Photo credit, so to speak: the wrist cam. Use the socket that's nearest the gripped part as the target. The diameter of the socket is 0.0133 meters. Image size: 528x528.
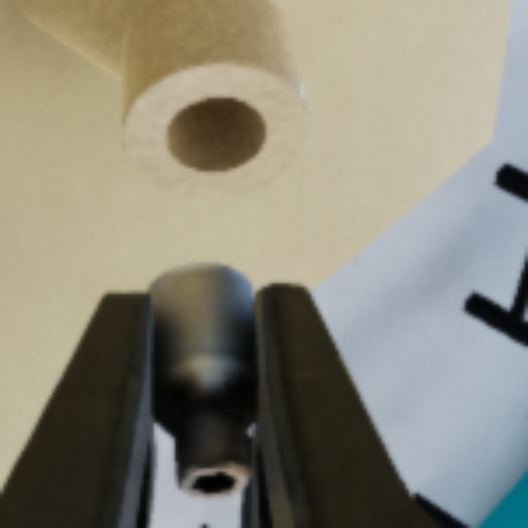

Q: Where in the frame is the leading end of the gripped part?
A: [198, 293]

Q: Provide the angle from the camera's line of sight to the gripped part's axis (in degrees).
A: 52°

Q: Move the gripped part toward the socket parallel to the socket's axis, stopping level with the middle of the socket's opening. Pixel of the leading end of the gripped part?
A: [185, 127]

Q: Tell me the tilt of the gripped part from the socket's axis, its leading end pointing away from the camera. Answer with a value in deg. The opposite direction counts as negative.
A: 1

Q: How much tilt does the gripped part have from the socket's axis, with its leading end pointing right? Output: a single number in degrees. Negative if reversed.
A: 0

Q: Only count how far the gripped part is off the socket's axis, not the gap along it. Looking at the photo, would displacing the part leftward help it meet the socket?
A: No
